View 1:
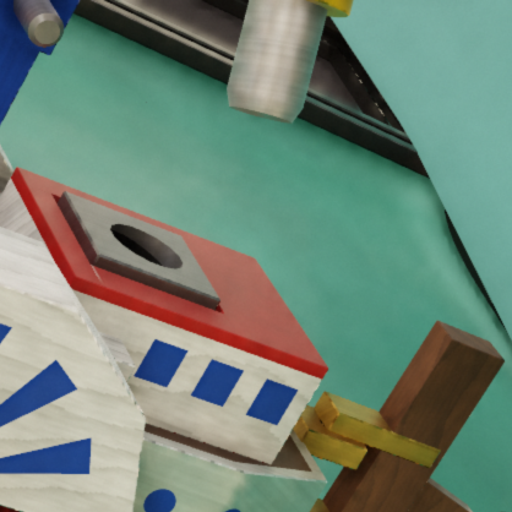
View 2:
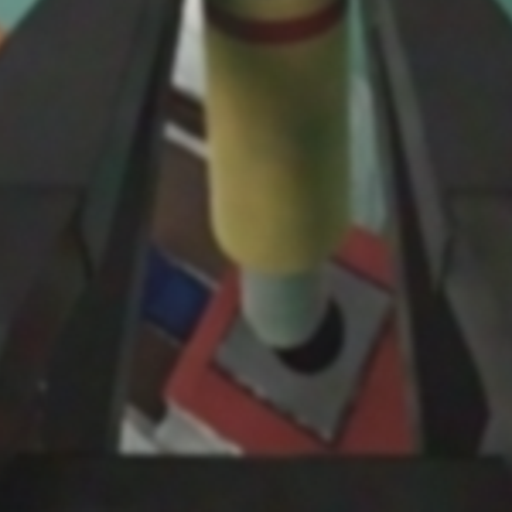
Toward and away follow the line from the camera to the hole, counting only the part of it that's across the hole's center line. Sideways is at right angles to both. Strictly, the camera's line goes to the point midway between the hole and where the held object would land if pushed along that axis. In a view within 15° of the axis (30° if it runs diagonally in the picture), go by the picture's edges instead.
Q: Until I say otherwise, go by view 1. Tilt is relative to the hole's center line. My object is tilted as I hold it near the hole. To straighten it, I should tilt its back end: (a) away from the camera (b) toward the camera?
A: b
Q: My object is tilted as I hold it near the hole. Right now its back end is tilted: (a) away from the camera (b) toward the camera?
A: a
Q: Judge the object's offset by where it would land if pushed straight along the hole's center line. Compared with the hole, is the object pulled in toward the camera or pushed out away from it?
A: Pulled in
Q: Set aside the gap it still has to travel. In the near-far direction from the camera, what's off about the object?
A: It's too near the camera.
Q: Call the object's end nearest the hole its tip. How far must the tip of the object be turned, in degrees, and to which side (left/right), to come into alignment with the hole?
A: 15 degrees, left
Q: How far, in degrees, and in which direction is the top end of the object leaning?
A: 15° to the left
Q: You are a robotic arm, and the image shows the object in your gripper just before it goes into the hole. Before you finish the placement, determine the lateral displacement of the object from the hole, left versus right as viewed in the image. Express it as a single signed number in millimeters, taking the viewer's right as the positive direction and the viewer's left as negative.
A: +6.1 mm
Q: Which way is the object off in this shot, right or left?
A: It's off to the right.
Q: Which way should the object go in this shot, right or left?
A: It should go left.
